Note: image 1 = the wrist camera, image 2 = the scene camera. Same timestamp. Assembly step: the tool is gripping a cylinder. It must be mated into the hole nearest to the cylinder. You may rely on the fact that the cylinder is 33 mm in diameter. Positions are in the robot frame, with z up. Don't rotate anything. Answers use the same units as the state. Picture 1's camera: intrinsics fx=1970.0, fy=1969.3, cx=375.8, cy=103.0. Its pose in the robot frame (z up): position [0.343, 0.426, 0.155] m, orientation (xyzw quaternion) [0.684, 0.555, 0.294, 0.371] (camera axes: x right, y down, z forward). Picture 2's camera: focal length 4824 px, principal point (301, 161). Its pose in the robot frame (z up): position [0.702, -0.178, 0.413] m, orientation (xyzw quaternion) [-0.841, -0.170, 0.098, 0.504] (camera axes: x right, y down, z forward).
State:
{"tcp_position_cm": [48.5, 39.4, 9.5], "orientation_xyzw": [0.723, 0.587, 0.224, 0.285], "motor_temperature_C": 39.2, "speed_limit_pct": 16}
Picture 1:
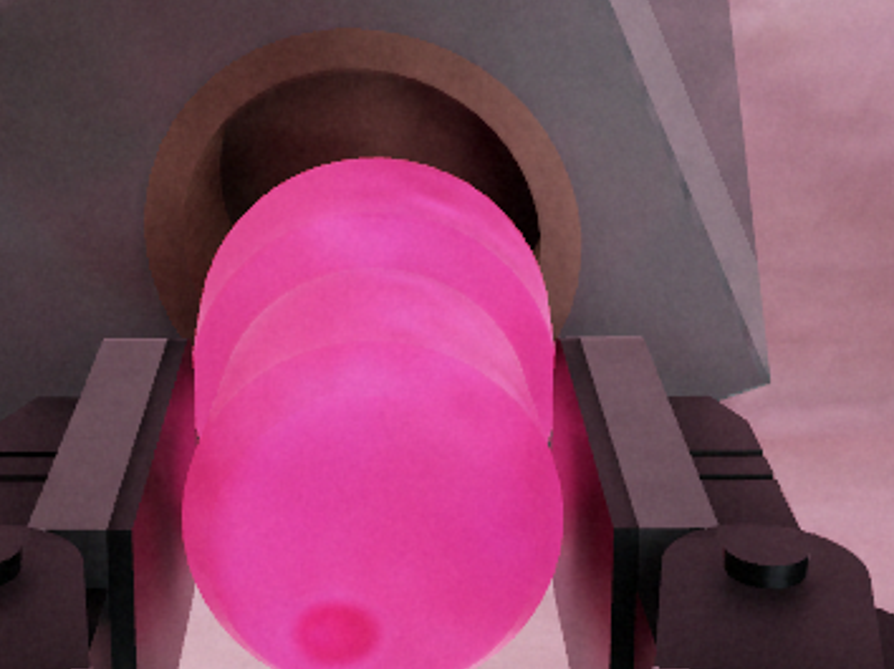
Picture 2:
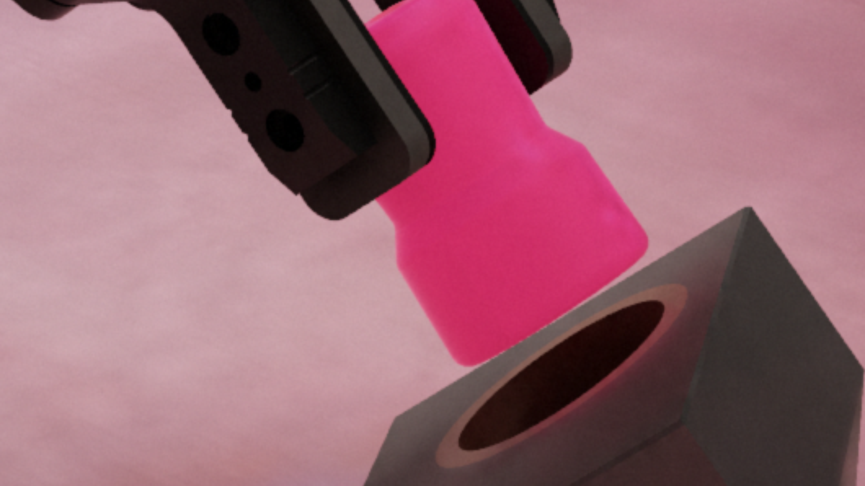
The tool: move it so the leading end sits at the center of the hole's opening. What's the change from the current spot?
[0.1, -0.2, -0.9]
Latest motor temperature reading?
39.2 C
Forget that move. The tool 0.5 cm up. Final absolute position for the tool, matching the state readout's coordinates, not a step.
[48.5, 39.4, 10.0]
